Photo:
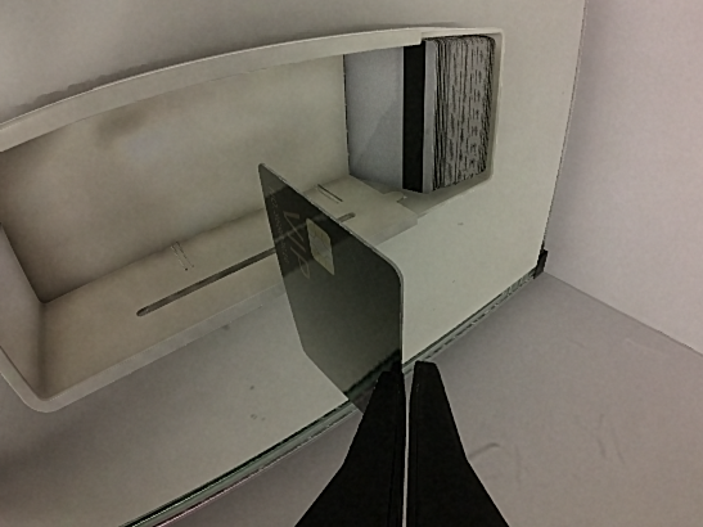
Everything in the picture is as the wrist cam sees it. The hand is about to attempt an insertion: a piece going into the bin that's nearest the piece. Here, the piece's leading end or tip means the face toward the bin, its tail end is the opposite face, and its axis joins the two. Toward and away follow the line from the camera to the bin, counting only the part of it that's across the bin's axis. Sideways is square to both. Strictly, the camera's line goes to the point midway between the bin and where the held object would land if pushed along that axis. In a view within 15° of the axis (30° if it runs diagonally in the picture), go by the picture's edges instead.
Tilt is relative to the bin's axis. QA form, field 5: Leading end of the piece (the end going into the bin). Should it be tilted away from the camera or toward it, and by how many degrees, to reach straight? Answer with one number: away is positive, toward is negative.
5°

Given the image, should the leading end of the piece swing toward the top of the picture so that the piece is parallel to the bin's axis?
No

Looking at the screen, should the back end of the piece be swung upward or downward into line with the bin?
upward

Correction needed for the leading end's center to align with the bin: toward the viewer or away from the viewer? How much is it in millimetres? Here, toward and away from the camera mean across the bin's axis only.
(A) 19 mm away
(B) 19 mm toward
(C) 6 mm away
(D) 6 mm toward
C

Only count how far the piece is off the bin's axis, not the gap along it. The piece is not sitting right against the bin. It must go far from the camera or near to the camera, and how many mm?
Far from the camera, by 6 mm.

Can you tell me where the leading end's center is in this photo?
(283, 276)

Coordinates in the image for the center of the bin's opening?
(303, 172)

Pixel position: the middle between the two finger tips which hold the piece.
(398, 387)

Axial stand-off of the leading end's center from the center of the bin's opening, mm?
33 mm

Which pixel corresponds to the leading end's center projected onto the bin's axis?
(354, 201)

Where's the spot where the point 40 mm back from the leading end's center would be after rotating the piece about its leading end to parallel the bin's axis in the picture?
(362, 348)
